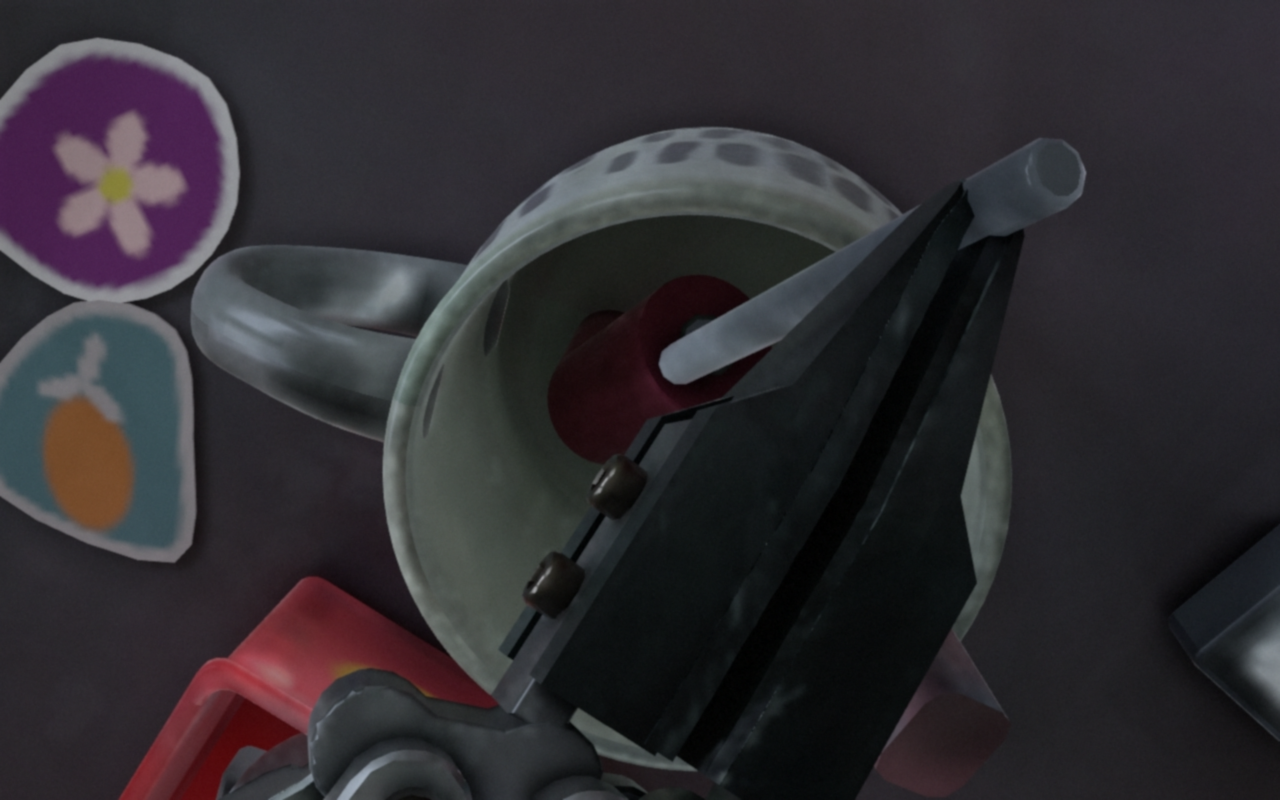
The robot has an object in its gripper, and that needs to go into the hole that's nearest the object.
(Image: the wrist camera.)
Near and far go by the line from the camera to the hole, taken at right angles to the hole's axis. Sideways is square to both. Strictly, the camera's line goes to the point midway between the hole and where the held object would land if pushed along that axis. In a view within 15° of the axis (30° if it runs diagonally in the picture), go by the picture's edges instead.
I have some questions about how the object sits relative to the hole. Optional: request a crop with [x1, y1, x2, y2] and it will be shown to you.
[560, 240, 810, 490]
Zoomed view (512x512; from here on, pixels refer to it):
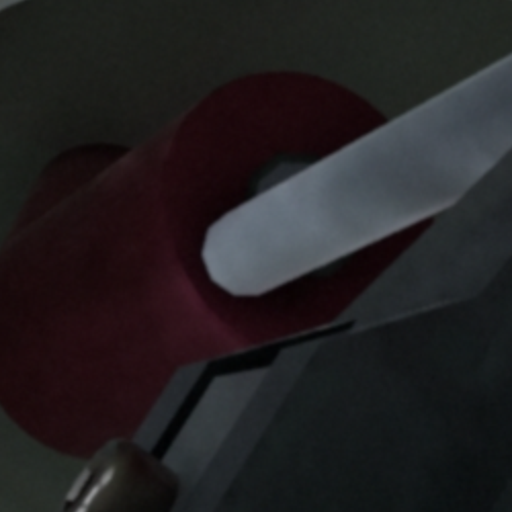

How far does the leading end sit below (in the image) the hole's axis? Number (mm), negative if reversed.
0.3

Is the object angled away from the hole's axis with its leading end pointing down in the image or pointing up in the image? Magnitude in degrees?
1° up
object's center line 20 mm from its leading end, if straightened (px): (362, 184)
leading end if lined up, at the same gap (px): (310, 210)
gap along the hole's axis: 1.2 mm
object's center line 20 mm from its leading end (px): (345, 201)
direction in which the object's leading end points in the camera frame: [-0.34, 0.16, 0.93]
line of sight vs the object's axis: 24°
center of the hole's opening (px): (303, 214)
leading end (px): (239, 255)

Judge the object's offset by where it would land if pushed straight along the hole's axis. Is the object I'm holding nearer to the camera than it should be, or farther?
It's nearer than it should be.
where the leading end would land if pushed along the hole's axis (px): (232, 259)

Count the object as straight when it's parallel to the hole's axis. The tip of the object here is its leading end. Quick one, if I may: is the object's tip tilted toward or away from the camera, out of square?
Away
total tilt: 5°
